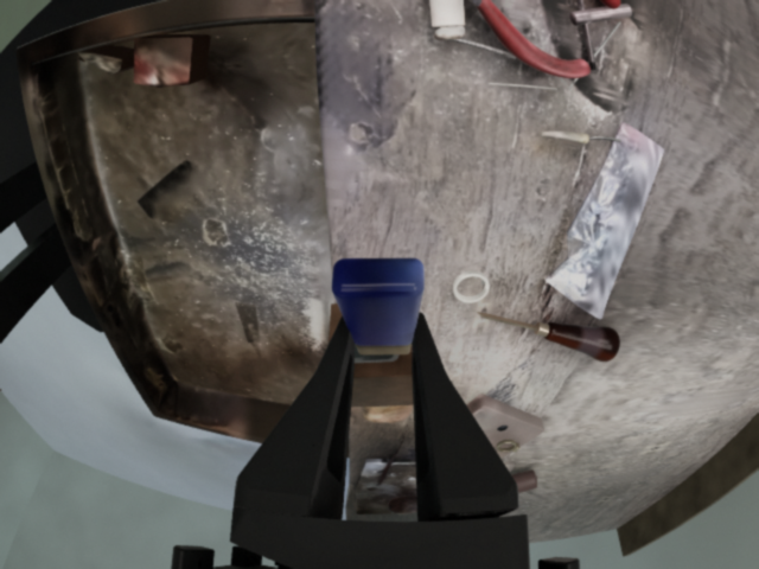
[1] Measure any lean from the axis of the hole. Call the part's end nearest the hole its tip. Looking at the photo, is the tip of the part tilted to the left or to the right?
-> To the left.
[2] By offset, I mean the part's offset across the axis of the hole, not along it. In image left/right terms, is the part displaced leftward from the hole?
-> No
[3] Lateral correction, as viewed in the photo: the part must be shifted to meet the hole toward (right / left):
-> Left
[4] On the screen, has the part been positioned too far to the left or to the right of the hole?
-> It has been positioned too far to the right.
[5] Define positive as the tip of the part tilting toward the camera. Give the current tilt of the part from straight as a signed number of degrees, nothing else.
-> -13
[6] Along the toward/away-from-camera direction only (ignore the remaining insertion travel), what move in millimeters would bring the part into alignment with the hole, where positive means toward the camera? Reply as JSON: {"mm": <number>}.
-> {"mm": -2.6}
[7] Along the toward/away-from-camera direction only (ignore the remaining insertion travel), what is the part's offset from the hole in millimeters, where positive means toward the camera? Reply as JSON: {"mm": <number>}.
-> {"mm": 2.6}
